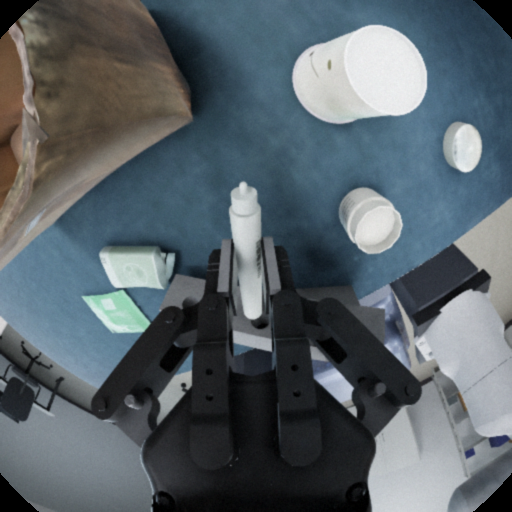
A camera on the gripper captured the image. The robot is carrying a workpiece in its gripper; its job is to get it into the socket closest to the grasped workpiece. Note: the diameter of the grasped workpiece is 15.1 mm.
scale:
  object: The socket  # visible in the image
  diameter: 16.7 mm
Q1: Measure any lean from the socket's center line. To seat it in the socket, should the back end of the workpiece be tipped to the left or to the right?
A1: left
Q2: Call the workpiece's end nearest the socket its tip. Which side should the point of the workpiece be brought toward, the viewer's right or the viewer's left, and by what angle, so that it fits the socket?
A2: The viewer's right, 6.6°
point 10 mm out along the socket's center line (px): (259, 315)
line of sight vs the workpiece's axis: 26.7 degrees
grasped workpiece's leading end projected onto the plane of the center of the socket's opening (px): (254, 315)
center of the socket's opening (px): (260, 319)
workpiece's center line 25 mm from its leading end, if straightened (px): (248, 298)
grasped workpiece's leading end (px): (252, 311)
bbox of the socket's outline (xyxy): [250, 311, 270, 329]
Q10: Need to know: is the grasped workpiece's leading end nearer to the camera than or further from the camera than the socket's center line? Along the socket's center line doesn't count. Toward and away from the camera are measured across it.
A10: further
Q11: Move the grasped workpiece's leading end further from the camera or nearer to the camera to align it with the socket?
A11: nearer
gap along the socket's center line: 9.7 mm
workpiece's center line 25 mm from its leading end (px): (251, 296)
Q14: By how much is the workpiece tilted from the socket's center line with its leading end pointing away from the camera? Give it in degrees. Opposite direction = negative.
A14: -1.5
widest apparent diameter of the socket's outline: 20 px
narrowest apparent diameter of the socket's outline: 18 px
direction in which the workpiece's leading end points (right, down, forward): [0.03, 0.65, 0.76]
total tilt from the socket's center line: 6.7 degrees
